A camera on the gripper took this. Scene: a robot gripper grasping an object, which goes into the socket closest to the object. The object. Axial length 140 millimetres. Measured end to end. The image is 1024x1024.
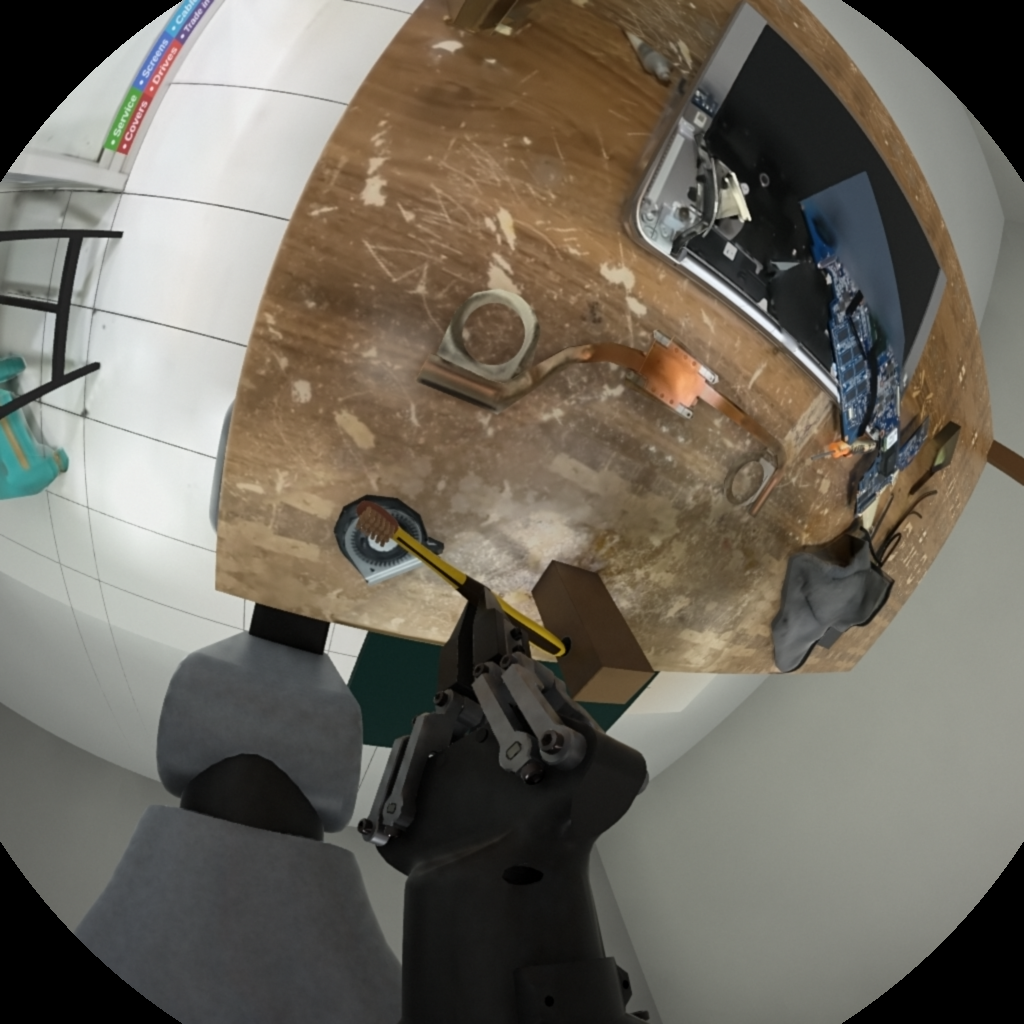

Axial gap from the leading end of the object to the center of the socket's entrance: 3.4 mm
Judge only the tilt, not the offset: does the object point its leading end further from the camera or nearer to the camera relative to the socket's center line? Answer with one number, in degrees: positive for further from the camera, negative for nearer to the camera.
10
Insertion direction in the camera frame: [0.86, 0.31, 0.40]
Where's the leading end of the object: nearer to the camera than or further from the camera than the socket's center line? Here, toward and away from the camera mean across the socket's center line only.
Nearer
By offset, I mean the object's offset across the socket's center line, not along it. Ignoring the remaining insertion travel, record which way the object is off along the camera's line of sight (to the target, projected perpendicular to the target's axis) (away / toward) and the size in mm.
Toward, 3.4 mm
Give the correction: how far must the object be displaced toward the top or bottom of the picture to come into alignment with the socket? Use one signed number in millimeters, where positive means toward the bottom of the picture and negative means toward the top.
-3.7 mm
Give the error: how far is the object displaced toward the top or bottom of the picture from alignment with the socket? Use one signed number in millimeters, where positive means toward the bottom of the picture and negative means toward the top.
+3.7 mm
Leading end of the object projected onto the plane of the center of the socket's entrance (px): (567, 653)
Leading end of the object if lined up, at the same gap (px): (560, 645)
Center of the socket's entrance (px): (564, 646)
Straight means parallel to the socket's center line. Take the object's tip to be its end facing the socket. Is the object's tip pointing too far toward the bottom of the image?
Yes
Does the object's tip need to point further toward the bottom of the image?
No
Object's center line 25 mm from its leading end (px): (534, 634)
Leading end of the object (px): (562, 652)
